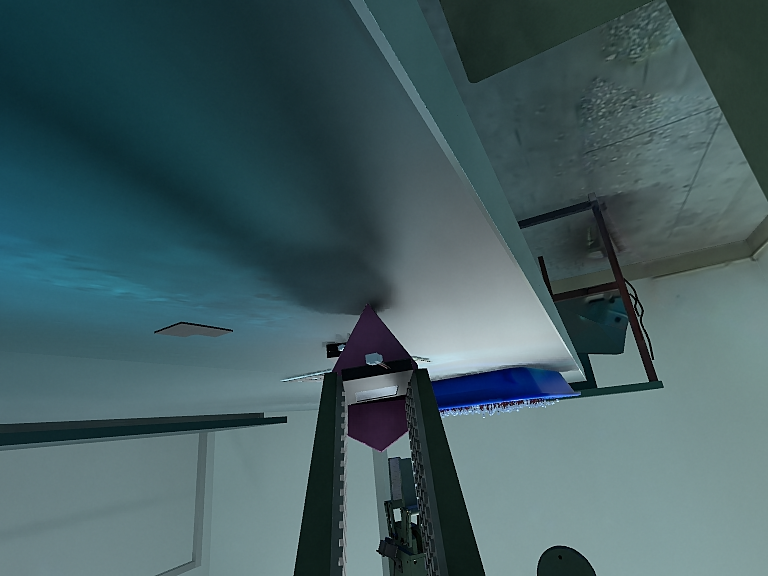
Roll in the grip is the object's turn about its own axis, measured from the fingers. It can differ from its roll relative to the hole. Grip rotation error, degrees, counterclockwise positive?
+7.2°
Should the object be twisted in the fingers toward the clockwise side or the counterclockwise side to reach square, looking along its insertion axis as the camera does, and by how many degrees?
the clockwise side, 7.2 degrees
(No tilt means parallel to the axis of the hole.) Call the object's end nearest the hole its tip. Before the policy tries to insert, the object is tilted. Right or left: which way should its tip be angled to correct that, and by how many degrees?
Right, 5.7 degrees
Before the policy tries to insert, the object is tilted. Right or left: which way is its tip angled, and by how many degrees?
Left, 5.7 degrees
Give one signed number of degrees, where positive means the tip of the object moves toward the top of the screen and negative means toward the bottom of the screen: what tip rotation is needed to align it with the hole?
12.4
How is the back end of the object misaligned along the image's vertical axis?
Tilted up
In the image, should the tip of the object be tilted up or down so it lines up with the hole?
up
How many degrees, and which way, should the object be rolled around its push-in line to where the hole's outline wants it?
4.7° clockwise.
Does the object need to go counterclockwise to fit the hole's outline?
No
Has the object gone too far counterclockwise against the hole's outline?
Yes
